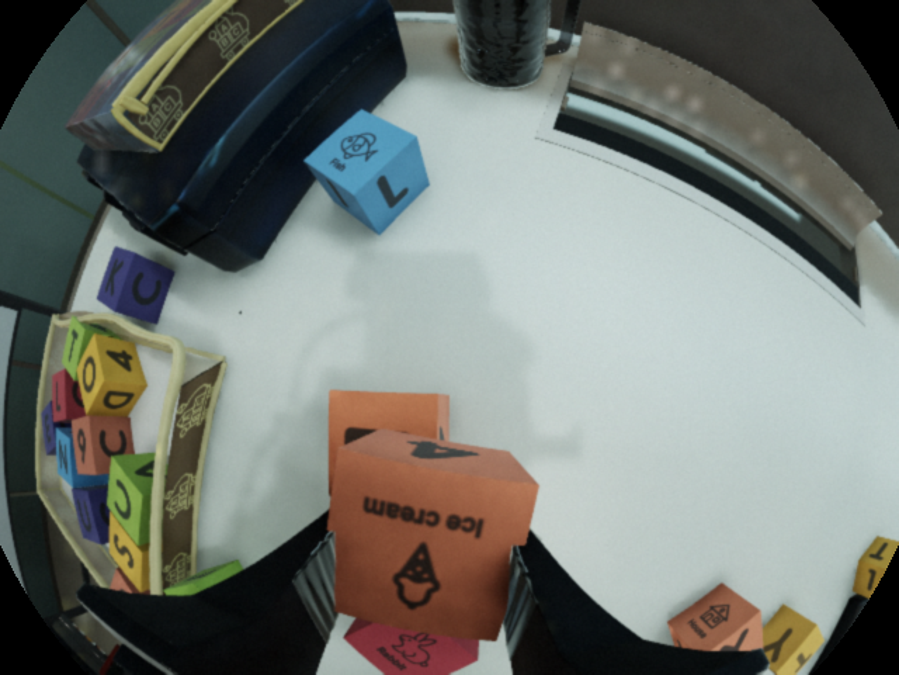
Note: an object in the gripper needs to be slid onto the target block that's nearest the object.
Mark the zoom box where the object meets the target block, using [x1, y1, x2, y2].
[250, 255, 670, 675]
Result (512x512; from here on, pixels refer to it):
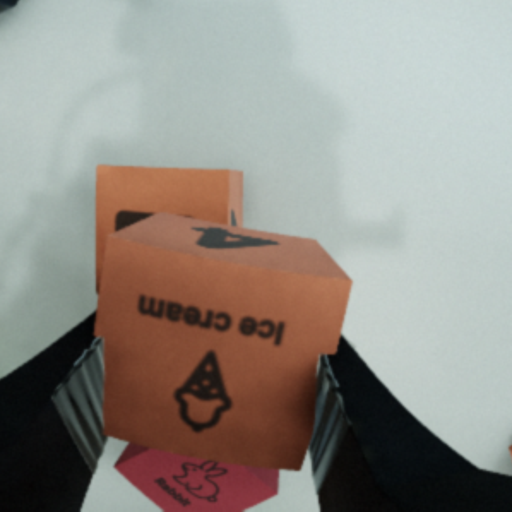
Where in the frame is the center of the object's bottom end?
(224, 300)
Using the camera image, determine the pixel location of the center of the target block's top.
(158, 236)
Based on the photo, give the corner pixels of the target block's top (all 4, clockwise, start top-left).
(95, 163), (229, 167), (228, 308), (95, 295)
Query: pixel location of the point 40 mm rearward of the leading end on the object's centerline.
(212, 354)
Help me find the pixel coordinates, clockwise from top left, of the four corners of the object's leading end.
(160, 211), (316, 239), (286, 378), (138, 350)
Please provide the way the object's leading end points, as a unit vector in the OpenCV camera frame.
[0.02, 0.16, 0.99]
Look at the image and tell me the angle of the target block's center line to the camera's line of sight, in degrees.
19°
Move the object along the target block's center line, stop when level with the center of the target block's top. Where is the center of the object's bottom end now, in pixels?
(229, 290)
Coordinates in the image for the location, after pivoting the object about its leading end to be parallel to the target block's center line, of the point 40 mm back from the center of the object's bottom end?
(198, 350)
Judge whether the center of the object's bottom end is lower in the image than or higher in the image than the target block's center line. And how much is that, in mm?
Lower, 18.2 mm
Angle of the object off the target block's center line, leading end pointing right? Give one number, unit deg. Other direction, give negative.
-4
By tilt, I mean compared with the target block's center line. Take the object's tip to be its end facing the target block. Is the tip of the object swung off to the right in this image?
No.
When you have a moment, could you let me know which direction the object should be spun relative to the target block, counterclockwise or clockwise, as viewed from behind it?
Counterclockwise
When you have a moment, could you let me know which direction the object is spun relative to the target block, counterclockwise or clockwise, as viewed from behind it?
Clockwise
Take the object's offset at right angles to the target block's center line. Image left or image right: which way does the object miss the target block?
Image right
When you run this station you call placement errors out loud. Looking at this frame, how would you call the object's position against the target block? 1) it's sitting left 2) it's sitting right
2
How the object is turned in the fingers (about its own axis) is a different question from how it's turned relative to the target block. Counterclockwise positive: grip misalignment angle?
-8°
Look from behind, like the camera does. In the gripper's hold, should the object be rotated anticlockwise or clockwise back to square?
It should be rotated anticlockwise by 8 degrees.
